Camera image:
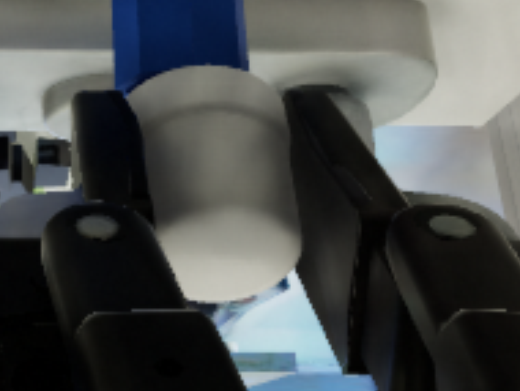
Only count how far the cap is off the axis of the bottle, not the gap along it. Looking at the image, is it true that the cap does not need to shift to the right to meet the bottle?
Yes
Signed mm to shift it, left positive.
2 mm
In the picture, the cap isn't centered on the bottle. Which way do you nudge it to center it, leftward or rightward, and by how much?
Leftward, 2 mm
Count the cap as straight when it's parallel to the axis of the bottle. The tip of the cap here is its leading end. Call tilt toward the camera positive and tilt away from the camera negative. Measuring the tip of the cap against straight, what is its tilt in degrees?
-24°
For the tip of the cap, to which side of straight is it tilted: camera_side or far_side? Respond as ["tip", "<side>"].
["tip", "far_side"]
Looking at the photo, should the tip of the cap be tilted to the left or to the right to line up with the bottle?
To the right.
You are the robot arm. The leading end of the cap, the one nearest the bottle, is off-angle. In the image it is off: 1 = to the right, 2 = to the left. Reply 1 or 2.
2
